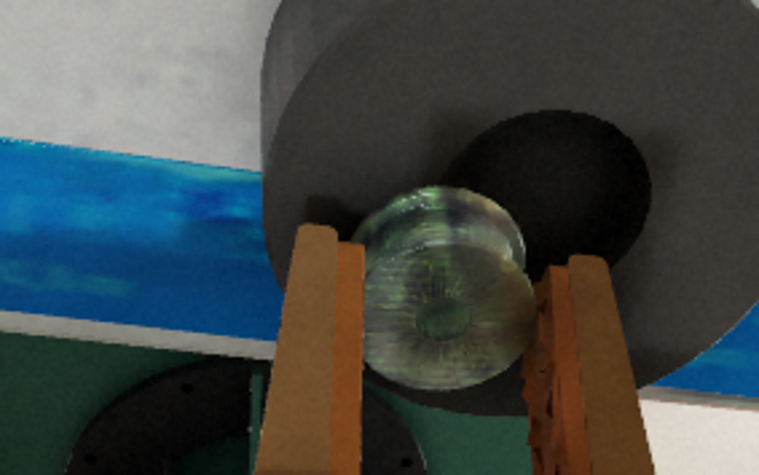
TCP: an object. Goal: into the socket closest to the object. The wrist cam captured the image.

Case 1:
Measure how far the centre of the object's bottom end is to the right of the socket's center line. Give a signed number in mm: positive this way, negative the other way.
-13.5
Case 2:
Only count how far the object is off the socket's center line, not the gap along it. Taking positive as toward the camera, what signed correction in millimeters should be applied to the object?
+1.9 mm
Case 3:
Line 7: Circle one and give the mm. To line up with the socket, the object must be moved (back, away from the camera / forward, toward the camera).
Forward, toward the camera, 1.9 mm
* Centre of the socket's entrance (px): [543, 207]
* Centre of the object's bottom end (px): [435, 260]
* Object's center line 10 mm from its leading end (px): [442, 315]
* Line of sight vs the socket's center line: 34°
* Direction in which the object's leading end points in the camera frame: [-0.04, -0.54, 0.84]
